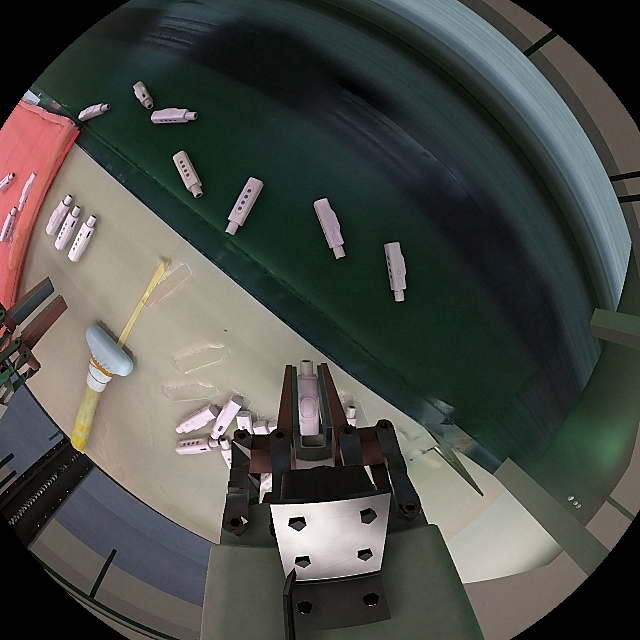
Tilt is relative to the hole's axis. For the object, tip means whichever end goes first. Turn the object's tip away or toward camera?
away

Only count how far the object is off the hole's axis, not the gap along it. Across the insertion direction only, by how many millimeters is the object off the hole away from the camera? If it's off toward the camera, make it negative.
+5.6 mm

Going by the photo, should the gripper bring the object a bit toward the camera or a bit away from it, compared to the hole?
A bit toward the camera, 5.6 mm.

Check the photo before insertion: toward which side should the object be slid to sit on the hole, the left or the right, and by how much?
The right, 2.2 mm
